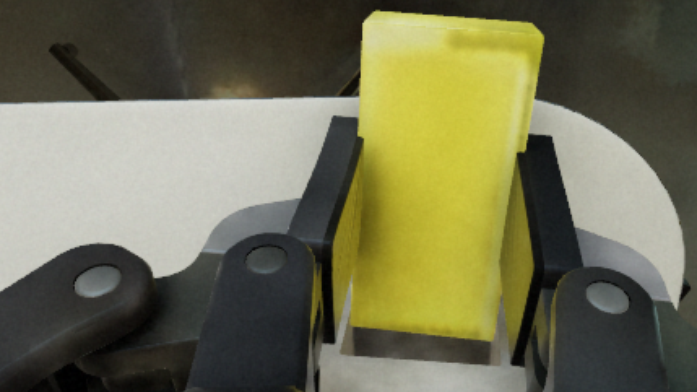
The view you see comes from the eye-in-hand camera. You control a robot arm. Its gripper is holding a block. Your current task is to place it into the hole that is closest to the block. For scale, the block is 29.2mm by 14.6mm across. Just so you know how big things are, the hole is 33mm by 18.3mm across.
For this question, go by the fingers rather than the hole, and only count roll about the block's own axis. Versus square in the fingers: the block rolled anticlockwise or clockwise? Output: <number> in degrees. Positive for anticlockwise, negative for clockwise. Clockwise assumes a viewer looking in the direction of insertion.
-0.3
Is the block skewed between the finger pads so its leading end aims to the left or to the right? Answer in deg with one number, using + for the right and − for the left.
0.0
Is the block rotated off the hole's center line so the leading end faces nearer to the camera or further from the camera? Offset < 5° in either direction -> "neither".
neither
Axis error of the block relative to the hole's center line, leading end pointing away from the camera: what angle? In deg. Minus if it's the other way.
-2.2
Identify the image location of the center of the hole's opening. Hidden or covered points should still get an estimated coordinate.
[421, 331]
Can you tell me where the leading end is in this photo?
[422, 313]
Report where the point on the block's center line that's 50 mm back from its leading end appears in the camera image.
[446, 81]
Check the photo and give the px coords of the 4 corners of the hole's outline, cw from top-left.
[352, 301], [495, 310], [501, 366], [339, 354]
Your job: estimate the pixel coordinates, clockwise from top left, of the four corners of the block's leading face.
[359, 288], [489, 301], [493, 343], [349, 327]
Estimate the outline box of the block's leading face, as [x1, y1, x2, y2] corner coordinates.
[349, 288, 493, 343]
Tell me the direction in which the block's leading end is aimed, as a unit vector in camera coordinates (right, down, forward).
[-0.06, 0.91, 0.42]
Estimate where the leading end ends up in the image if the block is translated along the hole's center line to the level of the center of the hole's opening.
[421, 330]
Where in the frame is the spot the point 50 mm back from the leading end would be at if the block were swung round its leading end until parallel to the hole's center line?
[432, 83]
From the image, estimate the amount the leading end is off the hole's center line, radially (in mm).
0.2 mm
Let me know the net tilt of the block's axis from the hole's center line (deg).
3.7°
